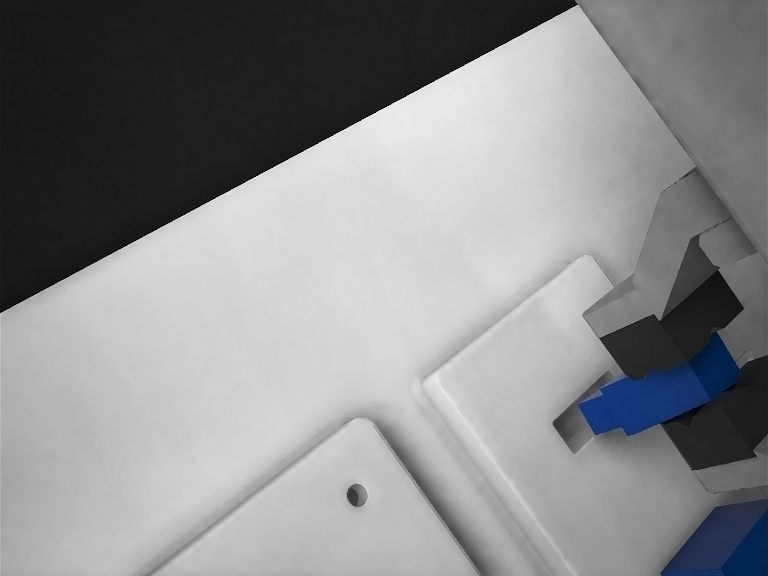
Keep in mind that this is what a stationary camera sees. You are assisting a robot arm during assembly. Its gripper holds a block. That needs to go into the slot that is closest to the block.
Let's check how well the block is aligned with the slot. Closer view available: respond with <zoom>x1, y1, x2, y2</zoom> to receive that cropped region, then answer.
<zoom>538, 310, 768, 540</zoom>
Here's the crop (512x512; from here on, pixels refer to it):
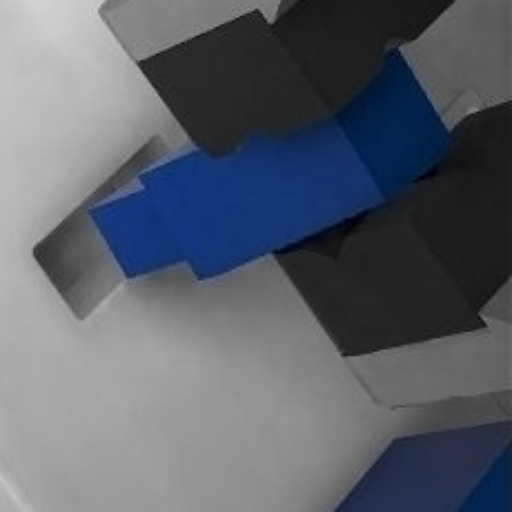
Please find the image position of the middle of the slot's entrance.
(122, 224)
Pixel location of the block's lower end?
(175, 197)
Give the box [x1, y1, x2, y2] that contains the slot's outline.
[30, 131, 208, 322]
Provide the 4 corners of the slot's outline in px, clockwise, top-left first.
(30, 251), (159, 131), (208, 199), (82, 322)
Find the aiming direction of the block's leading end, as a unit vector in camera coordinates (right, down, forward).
[-0.41, 0.33, 0.85]
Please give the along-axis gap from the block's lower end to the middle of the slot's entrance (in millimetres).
6.3 mm
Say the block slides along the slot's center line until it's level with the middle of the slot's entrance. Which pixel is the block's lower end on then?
(131, 213)
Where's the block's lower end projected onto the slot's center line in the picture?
(166, 209)
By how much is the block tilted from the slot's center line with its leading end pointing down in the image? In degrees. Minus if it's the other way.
0
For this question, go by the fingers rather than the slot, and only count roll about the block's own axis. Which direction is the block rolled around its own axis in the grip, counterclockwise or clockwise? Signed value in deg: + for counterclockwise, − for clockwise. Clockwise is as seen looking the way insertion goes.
-6
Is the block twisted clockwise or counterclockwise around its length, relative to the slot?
clockwise
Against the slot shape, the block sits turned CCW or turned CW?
CW
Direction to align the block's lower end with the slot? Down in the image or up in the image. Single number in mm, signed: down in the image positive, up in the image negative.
0.7
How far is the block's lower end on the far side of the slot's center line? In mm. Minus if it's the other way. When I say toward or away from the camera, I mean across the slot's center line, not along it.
1.4
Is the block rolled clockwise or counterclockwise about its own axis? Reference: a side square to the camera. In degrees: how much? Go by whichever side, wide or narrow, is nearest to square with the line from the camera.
counterclockwise, 11°
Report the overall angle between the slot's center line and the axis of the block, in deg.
0°
